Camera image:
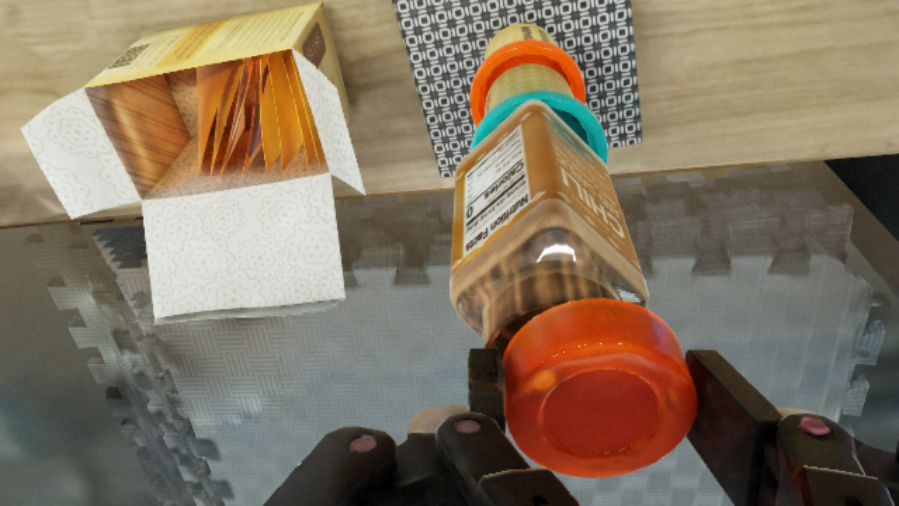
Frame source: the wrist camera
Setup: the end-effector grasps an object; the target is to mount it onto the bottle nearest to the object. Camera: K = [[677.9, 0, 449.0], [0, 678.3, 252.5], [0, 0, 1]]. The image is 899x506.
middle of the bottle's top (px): x=557, y=360
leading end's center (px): x=590, y=370
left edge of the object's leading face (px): x=501, y=384
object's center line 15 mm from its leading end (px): x=601, y=415
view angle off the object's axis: 43°
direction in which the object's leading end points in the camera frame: [0.01, -0.54, 0.84]
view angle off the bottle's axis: 44°
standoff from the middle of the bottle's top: 2 mm
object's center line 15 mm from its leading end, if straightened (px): x=599, y=416
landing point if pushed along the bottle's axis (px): x=589, y=363

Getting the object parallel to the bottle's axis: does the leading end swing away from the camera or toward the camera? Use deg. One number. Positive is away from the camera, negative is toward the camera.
-2

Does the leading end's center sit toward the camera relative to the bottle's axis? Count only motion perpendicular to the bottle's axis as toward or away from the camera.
no
